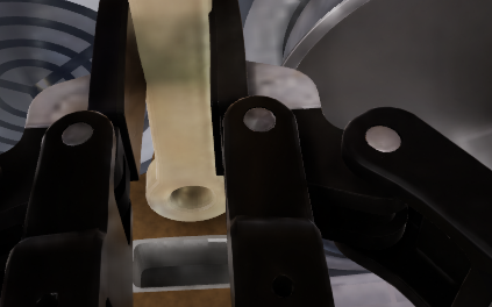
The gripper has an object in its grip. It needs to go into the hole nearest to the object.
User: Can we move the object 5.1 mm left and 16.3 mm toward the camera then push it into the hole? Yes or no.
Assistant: No. Swing the object's back end 3 deg toward the camera, pivoting on its leading end. Then make that move, and push it straight in.
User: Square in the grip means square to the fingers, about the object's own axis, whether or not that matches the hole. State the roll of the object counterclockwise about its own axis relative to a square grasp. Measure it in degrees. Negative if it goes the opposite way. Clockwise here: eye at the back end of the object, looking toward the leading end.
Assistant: 0
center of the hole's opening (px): (184, 262)
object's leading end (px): (193, 209)
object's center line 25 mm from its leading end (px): (188, 162)
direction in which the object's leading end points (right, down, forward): [0.07, 0.74, 0.67]
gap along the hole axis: 0.8 mm
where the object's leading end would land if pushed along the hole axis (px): (193, 210)
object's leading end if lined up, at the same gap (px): (183, 261)
